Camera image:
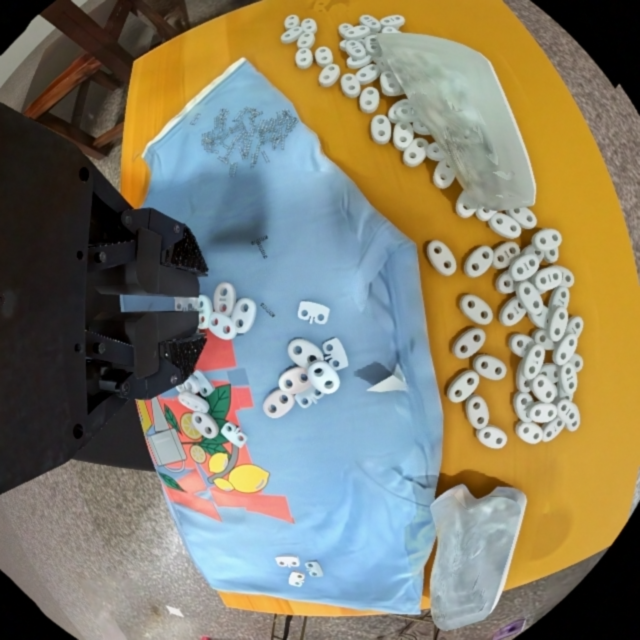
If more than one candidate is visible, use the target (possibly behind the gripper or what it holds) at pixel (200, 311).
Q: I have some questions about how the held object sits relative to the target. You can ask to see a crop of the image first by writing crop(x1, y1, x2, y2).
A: crop(140, 250, 240, 350)
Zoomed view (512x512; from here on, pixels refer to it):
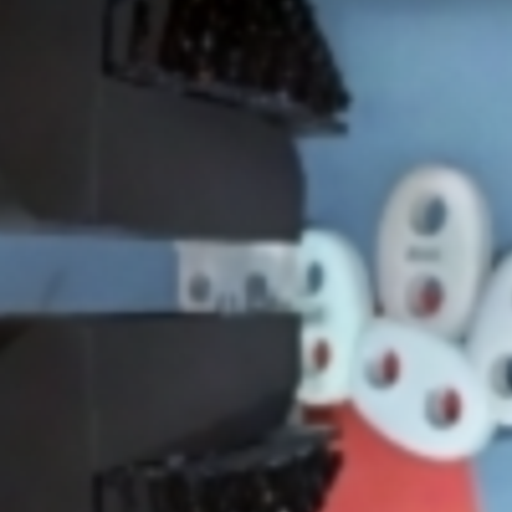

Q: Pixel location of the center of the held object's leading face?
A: (243, 279)

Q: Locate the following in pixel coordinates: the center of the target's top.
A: (308, 316)

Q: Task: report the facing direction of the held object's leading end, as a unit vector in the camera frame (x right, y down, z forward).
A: [0.31, -0.03, 0.95]

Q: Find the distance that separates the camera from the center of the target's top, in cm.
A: 21.1 cm

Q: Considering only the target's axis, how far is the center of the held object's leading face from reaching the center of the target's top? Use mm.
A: 2.7 mm

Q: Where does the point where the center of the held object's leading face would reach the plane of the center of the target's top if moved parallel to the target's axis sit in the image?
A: (255, 280)

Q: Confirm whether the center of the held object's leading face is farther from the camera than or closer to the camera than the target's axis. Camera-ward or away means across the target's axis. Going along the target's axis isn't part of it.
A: Farther

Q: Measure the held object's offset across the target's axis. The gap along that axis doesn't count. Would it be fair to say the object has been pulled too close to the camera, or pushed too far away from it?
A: pushed

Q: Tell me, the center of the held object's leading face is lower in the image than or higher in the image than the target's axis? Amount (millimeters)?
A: 4.3 mm higher

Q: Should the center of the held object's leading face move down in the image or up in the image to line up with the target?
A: Down

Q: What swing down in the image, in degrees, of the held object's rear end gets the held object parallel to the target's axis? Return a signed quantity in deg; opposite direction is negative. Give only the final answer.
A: -1
